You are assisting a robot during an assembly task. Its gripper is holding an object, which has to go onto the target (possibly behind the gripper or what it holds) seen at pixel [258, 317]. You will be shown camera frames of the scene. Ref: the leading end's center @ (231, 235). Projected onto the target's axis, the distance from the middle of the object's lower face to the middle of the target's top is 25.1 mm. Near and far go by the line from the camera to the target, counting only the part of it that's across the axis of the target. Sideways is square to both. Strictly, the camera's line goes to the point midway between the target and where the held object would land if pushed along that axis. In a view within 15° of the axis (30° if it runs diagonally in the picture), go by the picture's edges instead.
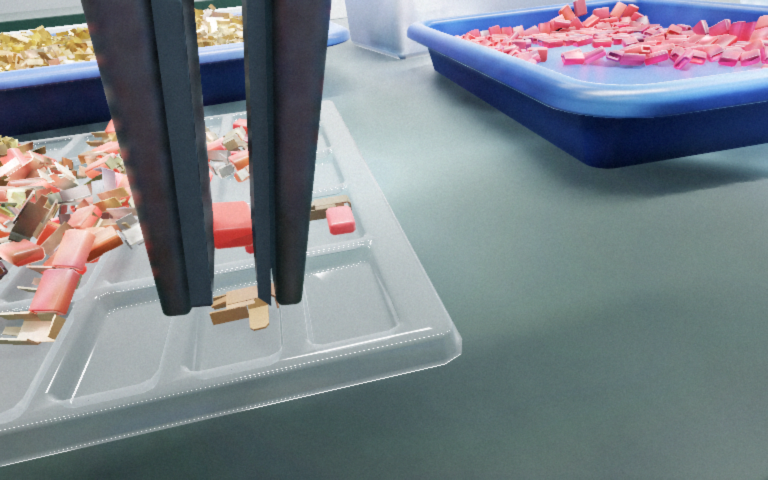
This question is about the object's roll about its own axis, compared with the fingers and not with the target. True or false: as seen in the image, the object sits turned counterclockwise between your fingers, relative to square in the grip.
True
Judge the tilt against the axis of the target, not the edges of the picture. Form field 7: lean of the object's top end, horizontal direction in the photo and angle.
Right, 10°
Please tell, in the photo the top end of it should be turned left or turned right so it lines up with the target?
left
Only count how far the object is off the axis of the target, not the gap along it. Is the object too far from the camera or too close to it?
Too close to the camera, by 6 mm.
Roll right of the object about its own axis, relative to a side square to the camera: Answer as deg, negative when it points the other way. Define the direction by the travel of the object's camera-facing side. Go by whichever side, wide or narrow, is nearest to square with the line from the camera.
3
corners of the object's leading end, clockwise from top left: (208, 223), (249, 220), (257, 247), (211, 252)
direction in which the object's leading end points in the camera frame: [-0.10, 0.86, 0.49]
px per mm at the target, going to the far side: 2.6
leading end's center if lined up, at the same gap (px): (231, 221)
